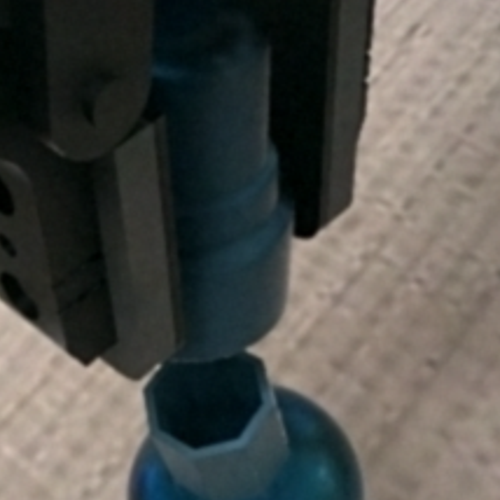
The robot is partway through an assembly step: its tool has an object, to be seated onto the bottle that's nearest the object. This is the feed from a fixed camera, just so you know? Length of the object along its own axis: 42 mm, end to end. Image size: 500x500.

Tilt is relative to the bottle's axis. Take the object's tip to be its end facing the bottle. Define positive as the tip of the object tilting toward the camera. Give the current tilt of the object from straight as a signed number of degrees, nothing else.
7
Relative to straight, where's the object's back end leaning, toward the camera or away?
It's leaning away from the camera.
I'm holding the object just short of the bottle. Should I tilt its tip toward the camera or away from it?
Away from the camera.
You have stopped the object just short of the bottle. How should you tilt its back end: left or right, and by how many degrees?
Left, 10°
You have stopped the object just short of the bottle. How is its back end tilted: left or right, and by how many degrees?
Right, 10°
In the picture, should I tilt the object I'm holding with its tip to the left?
No
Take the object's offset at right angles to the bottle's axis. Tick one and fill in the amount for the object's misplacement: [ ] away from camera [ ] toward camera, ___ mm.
Away from camera, 5 mm
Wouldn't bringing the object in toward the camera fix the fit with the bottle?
Yes
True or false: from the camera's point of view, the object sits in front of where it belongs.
False
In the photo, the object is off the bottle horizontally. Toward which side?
The right side
